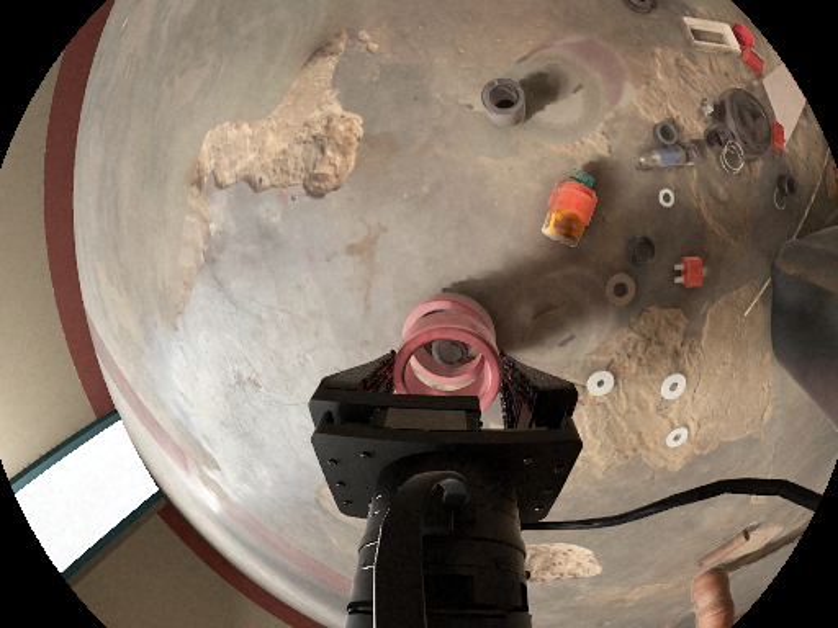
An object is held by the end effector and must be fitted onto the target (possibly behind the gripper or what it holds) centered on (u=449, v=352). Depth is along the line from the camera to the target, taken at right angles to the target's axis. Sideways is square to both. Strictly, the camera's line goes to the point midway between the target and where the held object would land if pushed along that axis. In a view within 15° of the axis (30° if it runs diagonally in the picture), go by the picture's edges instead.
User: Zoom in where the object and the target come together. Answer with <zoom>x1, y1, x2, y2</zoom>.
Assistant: <zoom>350, 250, 520, 420</zoom>
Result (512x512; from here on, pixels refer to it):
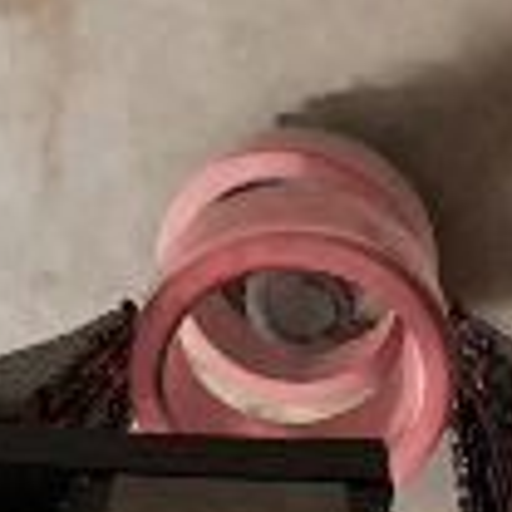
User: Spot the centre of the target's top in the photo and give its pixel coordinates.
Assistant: (299, 307)
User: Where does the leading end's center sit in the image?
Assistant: (293, 324)
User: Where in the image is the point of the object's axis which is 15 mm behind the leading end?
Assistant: (293, 355)
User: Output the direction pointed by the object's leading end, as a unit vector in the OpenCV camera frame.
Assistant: [0.09, -0.32, 0.94]
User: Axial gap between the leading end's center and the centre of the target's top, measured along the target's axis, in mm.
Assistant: 8.5 mm
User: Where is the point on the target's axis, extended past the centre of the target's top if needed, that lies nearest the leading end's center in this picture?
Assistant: (291, 323)
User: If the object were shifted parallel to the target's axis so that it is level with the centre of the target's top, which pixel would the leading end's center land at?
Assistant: (302, 309)
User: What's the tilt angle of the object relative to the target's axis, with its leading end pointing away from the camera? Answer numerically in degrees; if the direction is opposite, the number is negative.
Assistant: +6.5
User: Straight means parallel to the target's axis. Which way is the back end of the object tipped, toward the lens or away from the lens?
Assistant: Toward the lens
